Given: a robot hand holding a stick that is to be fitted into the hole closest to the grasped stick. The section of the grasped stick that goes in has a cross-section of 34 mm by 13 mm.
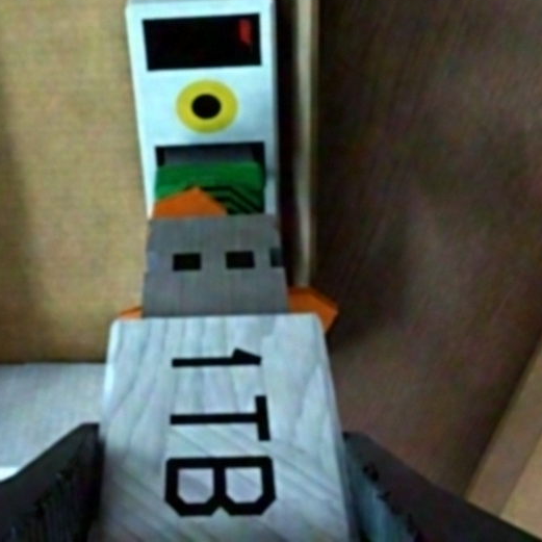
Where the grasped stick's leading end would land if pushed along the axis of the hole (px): (210, 66)
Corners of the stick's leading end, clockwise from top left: (149, 215), (275, 210), (276, 247), (153, 251)
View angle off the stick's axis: 41°
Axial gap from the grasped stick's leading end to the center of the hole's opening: 92 mm
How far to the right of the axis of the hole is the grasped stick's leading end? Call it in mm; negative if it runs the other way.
3
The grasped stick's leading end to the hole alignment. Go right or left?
Left
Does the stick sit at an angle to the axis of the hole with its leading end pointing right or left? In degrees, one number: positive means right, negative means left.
-1
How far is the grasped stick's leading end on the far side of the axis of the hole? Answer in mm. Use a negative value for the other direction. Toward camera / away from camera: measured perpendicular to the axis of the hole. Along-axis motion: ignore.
10
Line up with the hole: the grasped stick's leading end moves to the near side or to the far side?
Near side
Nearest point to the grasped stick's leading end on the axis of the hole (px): (201, 201)
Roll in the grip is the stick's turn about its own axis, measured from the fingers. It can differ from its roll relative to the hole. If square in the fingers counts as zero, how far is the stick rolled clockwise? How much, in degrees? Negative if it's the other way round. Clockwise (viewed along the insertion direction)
-1
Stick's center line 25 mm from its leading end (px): (215, 302)
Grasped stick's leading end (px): (213, 231)
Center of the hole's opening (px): (202, 42)
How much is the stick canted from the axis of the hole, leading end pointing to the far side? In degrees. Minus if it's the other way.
-1
